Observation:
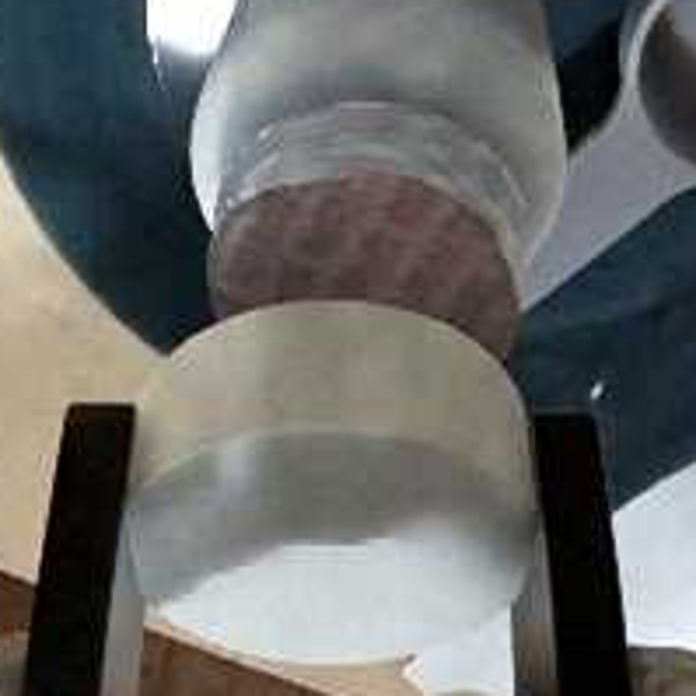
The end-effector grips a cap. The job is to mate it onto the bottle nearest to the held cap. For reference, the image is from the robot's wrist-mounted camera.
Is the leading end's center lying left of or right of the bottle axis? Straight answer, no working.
Left
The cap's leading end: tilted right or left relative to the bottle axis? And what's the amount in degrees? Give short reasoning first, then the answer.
Leading end at [330, 442]
10 mm back along its center line: [329, 514]
If it were straight, that would be at [320, 514]
The difference has a component of 9.1 px right
At about 9.35 px/mm, that's 9.1 / 9.35 = 1.0 mm
Its back end leans asin(1.0 / 10) = 6° that way, so its leading end points left
Final answer: 6° left
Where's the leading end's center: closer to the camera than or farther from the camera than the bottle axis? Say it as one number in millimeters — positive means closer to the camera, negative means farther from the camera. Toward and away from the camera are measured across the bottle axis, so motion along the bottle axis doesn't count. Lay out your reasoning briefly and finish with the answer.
Leading end at [330, 442], bottle at [364, 300]
Gap along the axis ≈ 13.8 mm
Pushed straight on, it lands at [342, 356]
Its miss has a component of 57.6 px farther from the camera
Scale that way ≈ 6.06 px/mm
Offset = 57.6 / 6.06 = 9.5 mm
Final answer: -9.5
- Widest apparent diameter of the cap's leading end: 388 px
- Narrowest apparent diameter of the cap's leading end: 254 px
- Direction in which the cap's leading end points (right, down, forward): [0.07, -0.70, 0.71]
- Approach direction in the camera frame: [0.17, -0.70, 0.69]
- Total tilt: 6°
